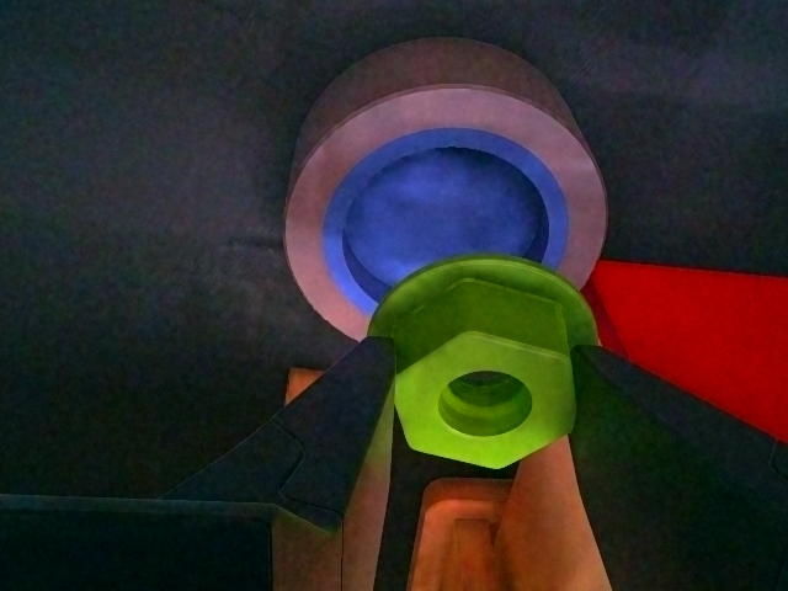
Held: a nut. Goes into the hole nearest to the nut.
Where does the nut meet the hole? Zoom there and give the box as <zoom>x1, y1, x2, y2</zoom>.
<zoom>230, 60, 630, 460</zoom>
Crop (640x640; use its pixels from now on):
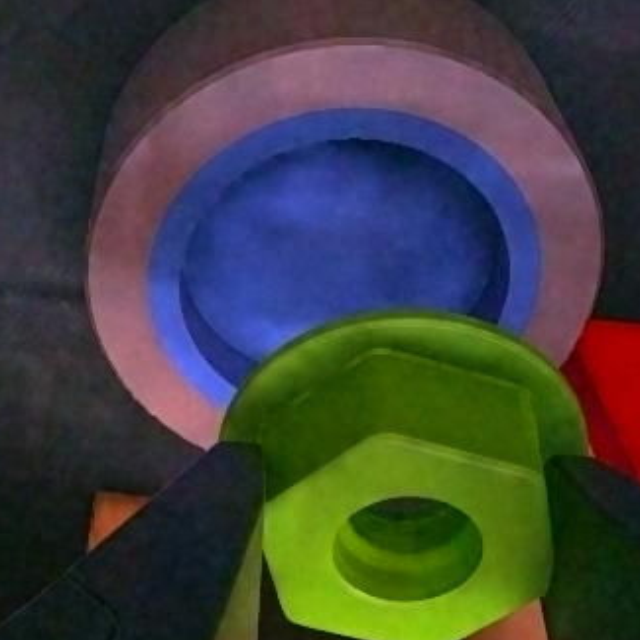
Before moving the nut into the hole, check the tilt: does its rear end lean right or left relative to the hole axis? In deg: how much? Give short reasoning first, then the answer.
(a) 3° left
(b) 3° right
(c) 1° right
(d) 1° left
Leading end at (399, 455)
10 mm back along its center line: (405, 531)
If it were straight, that would be at (413, 530)
The difference has a component of 7.4 px left
At about 11.41 px/mm, that's 7.4 / 11.41 = 0.6 mm
Its rear end leans asin(0.6 / 10) = 3° that way, so its leading end points right
So: a
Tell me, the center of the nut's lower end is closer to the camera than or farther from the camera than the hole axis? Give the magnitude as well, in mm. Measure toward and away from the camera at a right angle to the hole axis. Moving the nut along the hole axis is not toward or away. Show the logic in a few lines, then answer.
Leading end at (399, 455), hole at (344, 289)
Gap along the axis ≈ 23.8 mm
Pushed straight in, it lands at (374, 312)
Its miss has a component of 27.4 px farther from the camera
Scale that way ≈ 7.51 px/mm
Offset = 27.4 / 7.51 = 3.6 mm
So: farther, 3.6 mm
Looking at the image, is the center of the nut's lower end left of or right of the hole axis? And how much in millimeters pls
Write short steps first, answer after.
Leading end at (399, 455), hole at (344, 289)
Gap along the axis ≈ 23.8 mm
Pushed straight in, it lands at (374, 312)
Its miss has a component of 25.9 px right
Scale that way ≈ 9.15 px/mm
Offset = 25.9 / 9.15 = 2.8 mm
So: right, 2.8 mm
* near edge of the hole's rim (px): (319, 141)
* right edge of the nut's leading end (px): (585, 434)
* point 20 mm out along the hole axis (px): (361, 405)
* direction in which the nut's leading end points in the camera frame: [0.04, -0.62, 0.79]
